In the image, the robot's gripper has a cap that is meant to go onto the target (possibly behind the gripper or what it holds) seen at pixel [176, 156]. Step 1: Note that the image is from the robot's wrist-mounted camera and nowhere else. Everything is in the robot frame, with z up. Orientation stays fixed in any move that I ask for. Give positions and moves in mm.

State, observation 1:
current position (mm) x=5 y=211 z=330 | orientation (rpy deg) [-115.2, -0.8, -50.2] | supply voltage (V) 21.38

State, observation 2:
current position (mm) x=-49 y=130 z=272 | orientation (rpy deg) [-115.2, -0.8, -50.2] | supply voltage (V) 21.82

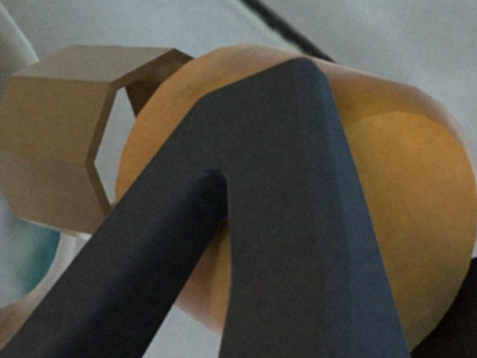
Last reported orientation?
[-115.2, -0.8, -50.2]
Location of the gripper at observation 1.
x=5 y=211 z=330
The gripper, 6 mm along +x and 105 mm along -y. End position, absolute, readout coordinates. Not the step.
x=-43 y=25 z=272
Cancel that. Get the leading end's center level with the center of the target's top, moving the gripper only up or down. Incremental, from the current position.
x=0 y=0 z=-17
